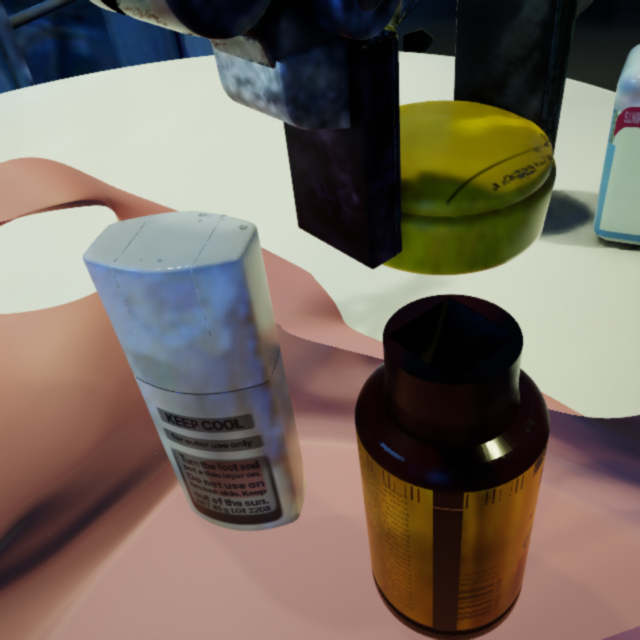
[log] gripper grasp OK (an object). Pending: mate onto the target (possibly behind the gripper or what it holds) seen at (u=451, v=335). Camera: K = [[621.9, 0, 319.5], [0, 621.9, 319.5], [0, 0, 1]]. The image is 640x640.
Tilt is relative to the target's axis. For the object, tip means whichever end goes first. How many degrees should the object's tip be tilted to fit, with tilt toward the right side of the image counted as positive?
2°

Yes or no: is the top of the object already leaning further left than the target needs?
no

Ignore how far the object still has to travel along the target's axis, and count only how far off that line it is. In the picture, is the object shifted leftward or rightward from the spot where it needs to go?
It's shifted leftward.

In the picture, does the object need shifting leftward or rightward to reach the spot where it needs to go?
It needs shifting rightward.

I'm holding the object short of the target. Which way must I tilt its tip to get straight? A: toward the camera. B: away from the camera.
A

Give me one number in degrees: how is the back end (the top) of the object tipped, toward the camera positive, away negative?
+4°

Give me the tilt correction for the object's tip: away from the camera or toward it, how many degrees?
Toward the camera, 4°
